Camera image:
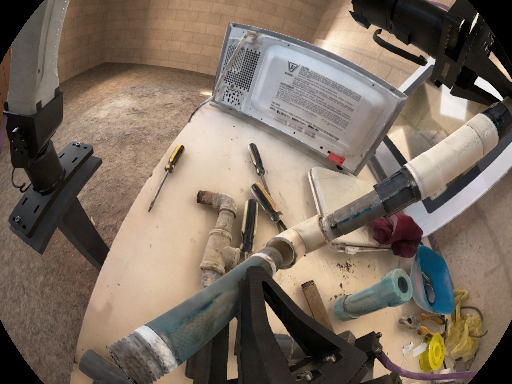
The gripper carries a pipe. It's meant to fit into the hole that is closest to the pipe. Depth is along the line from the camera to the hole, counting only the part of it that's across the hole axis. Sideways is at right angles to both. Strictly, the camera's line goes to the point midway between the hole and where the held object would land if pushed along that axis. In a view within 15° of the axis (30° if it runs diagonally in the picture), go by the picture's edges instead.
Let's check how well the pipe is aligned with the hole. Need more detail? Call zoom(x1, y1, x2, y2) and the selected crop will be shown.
zoom(210, 200, 340, 330)
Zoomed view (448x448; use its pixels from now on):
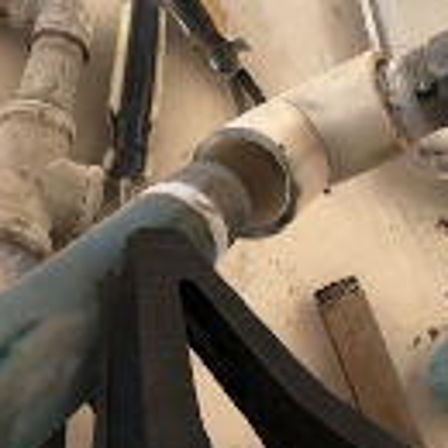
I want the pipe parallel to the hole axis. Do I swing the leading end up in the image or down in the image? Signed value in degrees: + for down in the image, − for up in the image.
+4
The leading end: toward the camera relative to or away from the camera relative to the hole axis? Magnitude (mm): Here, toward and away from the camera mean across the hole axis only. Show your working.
Leading end at (209, 203), hole at (242, 184)
Gap along the axis ≈ 5.1 mm
Pushed straight in, it lands at (219, 195)
Its miss has a component of 25.0 px away from the camera
Scale that way ≈ 3.78 px/mm
Offset = 25.0 / 3.78 = 6.6 mm
So: 6.6 mm away
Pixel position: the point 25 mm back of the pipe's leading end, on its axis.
(154, 252)
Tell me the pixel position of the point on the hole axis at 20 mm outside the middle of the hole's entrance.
(198, 216)
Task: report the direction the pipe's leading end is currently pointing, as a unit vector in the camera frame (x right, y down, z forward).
[0.47, -0.09, 0.88]
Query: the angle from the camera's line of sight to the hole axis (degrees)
32
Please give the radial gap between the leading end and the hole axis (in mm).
6.7
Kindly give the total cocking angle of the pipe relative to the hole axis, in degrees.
4
